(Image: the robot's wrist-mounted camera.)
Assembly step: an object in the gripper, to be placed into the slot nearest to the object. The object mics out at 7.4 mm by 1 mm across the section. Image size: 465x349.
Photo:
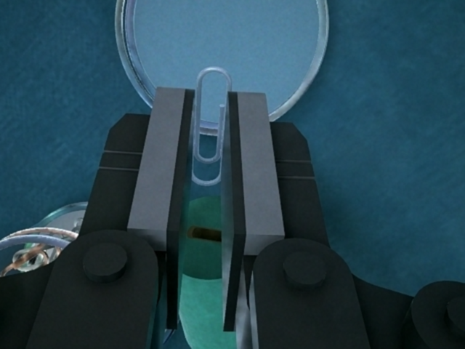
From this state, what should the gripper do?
Tilt the object's back end 9° left and 5° toward the camera, pivoting on its leading end. Turn it 13° clockwise, as seen from its back end. Move the object 4.2 mm toward the camera. Then slide it straight in.
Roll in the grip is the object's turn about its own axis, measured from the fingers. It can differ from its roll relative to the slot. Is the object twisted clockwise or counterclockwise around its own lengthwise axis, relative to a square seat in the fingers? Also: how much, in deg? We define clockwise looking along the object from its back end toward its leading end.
clockwise, 1°
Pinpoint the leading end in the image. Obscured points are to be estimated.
[205, 185]
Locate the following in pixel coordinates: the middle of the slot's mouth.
[212, 235]
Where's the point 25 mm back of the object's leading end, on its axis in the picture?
[211, 81]
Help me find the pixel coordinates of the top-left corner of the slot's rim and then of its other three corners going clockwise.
[194, 227], [234, 233], [231, 243], [190, 236]
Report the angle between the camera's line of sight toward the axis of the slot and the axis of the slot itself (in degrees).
37°
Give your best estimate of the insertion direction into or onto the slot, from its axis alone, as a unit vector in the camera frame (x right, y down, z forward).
[0.07, 0.68, 0.73]
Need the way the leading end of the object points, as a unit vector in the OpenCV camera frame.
[-0.07, 0.75, 0.65]
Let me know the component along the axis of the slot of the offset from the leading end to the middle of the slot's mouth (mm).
11.8 mm
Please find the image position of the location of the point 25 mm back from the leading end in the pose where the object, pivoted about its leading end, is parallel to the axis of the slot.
[191, 90]
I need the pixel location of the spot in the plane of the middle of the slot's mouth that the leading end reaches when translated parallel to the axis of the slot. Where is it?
[210, 220]
